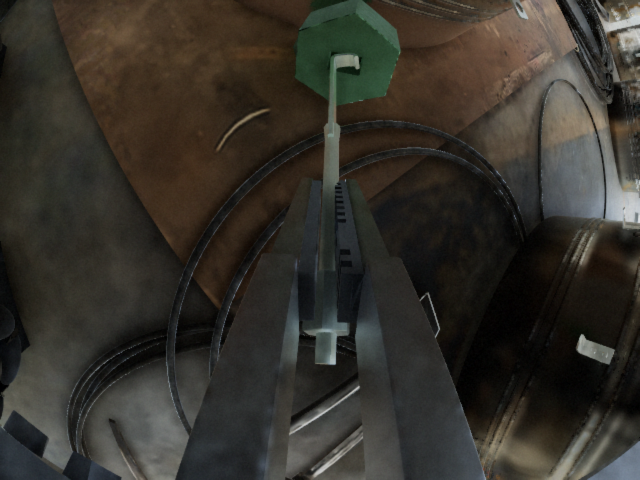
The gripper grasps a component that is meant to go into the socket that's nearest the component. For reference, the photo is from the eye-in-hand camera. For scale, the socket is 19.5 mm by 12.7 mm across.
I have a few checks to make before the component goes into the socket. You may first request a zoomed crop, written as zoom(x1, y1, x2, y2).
zoom(290, 20, 390, 120)
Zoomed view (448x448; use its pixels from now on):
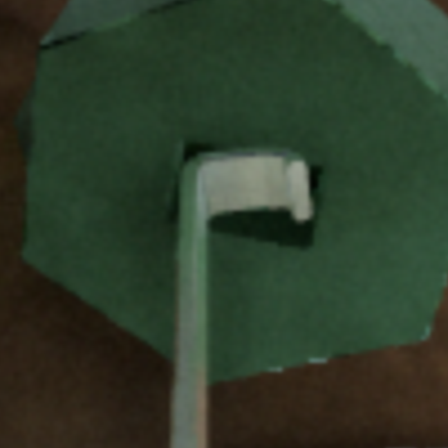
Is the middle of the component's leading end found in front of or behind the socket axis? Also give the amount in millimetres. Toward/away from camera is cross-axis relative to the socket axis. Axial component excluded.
in front, 3.5 mm
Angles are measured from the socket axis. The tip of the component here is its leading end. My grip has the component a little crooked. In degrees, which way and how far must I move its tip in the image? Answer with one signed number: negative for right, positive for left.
-6°
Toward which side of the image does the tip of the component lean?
Left
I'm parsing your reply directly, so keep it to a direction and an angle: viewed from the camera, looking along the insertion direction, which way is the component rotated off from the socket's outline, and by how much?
counterclockwise 17°
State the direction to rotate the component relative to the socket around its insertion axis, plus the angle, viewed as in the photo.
clockwise, 17°
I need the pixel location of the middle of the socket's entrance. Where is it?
(245, 195)
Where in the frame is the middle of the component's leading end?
(245, 175)
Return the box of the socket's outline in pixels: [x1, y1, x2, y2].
[163, 139, 331, 251]
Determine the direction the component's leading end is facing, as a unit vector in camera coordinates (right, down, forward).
[0.04, -0.88, 0.47]
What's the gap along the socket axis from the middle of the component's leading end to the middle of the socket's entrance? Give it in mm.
1.4 mm
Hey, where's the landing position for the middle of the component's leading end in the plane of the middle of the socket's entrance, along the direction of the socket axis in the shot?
(245, 171)
